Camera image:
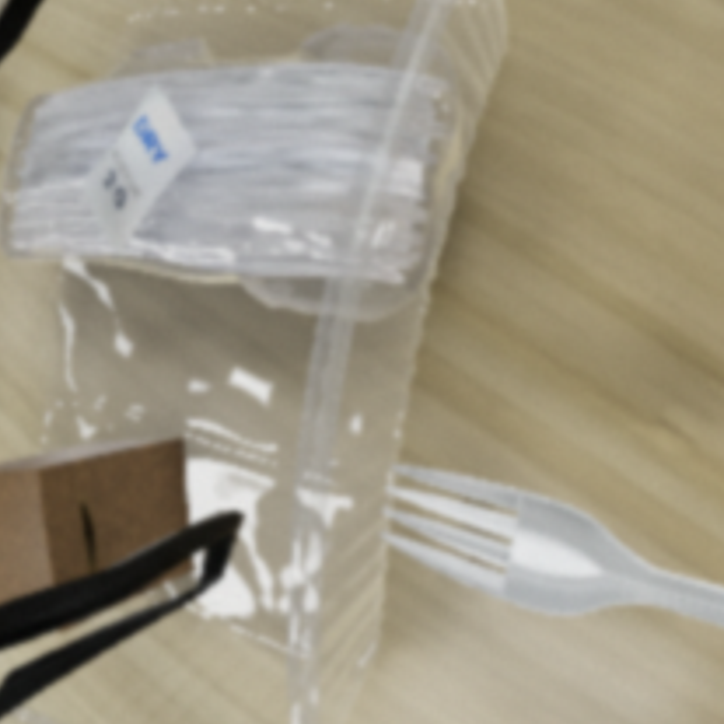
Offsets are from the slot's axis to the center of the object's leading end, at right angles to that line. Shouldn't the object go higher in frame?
No
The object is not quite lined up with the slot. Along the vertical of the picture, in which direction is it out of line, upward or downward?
Upward
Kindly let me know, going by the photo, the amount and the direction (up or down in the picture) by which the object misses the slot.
Up, 14.5 mm
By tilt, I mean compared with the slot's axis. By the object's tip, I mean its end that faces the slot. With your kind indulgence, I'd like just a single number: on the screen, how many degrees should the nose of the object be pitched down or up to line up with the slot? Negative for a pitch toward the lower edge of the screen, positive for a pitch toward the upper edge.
-15°
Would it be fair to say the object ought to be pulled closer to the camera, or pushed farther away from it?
pushed
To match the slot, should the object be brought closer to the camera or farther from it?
Farther
